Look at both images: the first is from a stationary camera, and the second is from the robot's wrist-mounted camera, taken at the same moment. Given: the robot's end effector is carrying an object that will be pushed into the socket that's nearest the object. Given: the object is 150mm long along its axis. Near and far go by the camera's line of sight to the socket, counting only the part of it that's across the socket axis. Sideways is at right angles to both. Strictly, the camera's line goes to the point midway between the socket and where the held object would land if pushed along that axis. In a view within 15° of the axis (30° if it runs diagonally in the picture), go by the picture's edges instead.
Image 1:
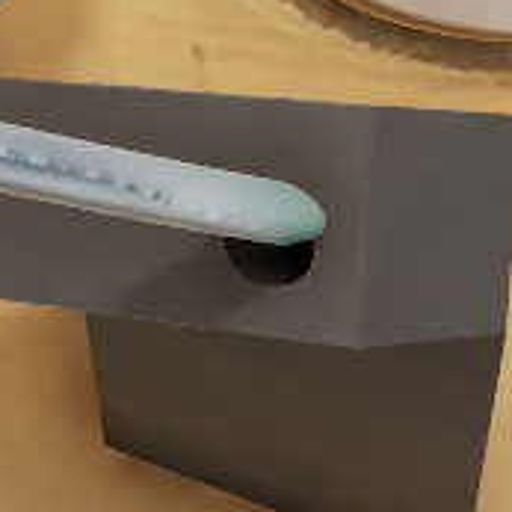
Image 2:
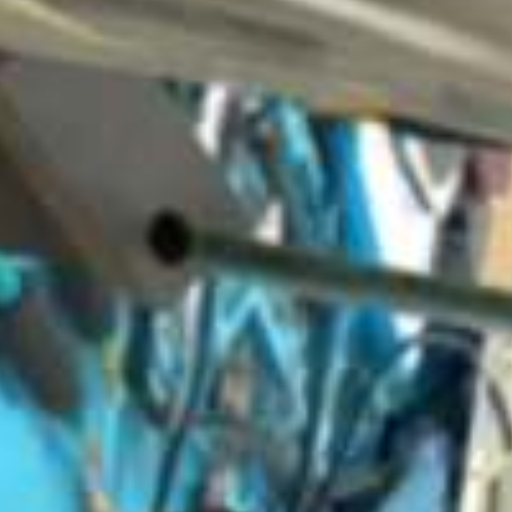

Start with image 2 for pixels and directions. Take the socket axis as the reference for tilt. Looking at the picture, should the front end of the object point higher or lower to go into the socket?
higher
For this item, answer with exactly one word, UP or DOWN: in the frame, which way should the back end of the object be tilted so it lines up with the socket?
DOWN
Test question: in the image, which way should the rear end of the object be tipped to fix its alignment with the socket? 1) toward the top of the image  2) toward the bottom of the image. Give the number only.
2
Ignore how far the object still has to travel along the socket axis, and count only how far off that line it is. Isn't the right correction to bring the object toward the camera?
Yes
